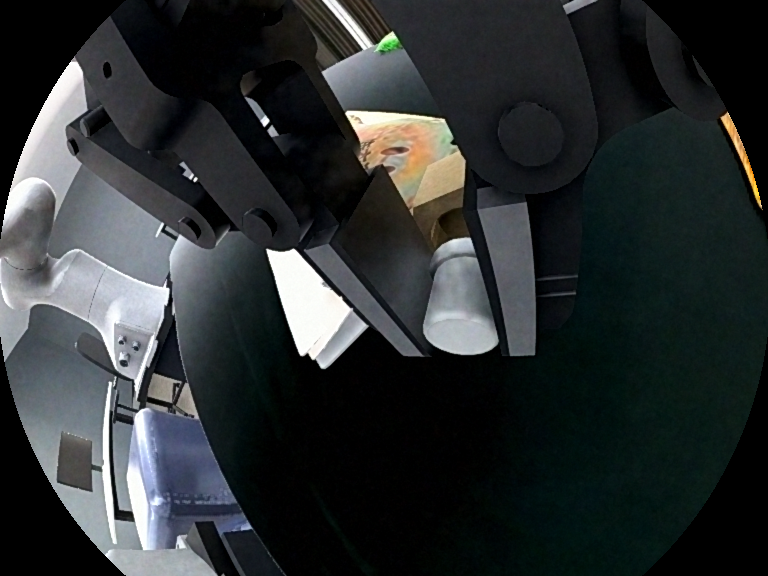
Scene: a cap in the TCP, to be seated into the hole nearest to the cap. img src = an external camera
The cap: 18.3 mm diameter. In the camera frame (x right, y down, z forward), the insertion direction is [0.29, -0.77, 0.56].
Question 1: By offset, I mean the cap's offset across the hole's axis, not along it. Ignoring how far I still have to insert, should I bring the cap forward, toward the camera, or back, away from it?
I should bring it back.

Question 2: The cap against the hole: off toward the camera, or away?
toward the camera

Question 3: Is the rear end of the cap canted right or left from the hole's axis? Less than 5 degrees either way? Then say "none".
none

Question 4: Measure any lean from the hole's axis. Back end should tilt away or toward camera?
away

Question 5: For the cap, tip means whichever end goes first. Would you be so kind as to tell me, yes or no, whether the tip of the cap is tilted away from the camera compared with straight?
Yes
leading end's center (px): [469, 267]
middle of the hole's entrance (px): [470, 240]
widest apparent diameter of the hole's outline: 79 px
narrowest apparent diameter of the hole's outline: 60 px
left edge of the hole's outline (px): [430, 235]
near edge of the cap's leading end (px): [473, 236]
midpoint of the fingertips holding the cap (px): [466, 301]
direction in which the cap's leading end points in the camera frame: [0.28, -0.76, 0.59]
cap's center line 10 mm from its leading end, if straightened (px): [465, 302]
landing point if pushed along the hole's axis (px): [473, 232]
